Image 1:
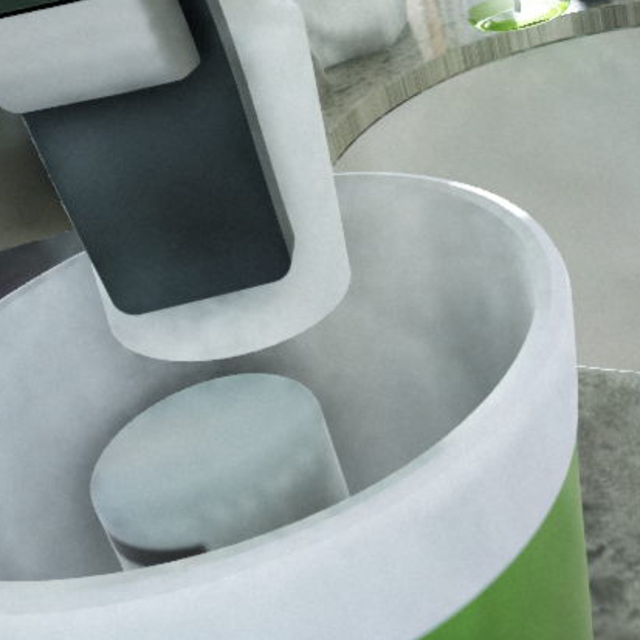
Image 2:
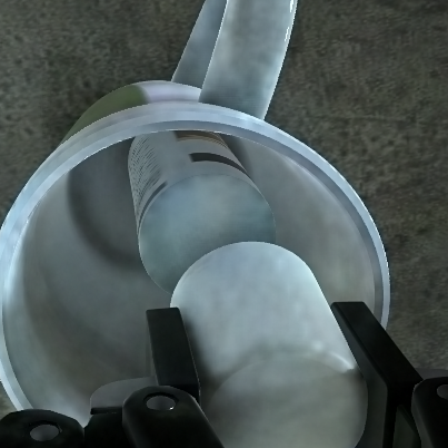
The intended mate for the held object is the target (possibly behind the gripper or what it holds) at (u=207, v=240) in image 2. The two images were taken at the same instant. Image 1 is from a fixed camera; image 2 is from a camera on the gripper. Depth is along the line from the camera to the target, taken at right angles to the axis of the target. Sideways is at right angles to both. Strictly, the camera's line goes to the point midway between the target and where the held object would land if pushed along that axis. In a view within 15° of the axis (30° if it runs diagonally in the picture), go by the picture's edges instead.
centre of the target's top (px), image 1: (203, 440)
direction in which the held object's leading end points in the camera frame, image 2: [-0.03, -0.39, 0.92]
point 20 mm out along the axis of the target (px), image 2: (219, 271)
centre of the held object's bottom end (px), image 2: (244, 308)

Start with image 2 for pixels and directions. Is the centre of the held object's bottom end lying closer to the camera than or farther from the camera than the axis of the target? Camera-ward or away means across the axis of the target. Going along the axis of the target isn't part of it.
farther
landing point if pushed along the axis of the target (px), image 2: (231, 275)
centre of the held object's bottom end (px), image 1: (231, 292)
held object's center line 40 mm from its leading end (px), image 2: (280, 422)
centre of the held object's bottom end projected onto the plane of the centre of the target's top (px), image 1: (270, 401)

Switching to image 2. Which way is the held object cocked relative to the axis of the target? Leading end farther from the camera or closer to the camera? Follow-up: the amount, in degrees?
closer, 6°

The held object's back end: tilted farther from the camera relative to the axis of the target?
yes
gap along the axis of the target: 19.4 mm

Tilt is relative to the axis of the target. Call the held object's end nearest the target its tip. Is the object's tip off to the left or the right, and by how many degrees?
The right, 2°

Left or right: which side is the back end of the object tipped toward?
Left
